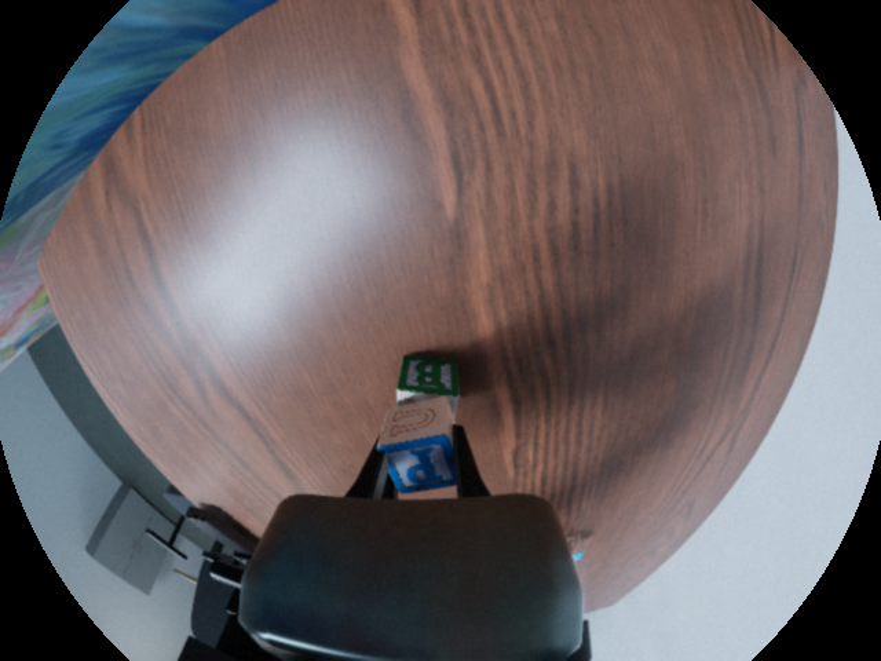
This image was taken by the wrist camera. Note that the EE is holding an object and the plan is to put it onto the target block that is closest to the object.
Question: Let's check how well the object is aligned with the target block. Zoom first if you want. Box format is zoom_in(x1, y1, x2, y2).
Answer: zoom_in(360, 360, 500, 500)
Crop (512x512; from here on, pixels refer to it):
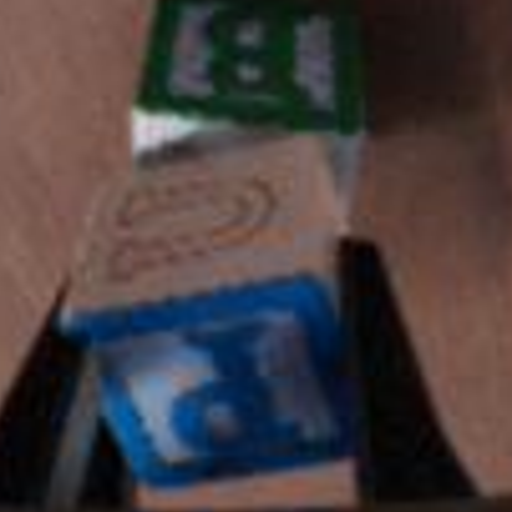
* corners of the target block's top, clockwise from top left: (132, 107), (364, 129), (333, 281), (128, 262)
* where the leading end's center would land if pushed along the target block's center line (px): (239, 216)

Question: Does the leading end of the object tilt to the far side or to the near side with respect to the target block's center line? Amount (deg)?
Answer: 10° to the far side

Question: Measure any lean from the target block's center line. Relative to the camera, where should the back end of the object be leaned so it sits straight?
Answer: Away from the camera

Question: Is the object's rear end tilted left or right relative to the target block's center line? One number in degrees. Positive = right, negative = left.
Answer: -1

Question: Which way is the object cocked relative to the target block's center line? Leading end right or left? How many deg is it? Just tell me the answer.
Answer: 1° right
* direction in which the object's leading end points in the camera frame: [0.01, -0.33, 0.94]

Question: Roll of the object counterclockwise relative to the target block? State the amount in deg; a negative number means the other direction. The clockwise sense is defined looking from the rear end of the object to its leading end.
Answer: 22
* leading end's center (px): (237, 242)

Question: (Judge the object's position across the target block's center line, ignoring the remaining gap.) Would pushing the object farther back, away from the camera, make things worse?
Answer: Yes

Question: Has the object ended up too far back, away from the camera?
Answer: Yes
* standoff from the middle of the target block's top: 5.1 mm
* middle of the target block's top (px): (239, 201)

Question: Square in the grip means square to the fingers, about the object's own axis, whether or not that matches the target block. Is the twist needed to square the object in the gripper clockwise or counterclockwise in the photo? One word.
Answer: clockwise
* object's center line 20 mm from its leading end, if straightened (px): (229, 357)
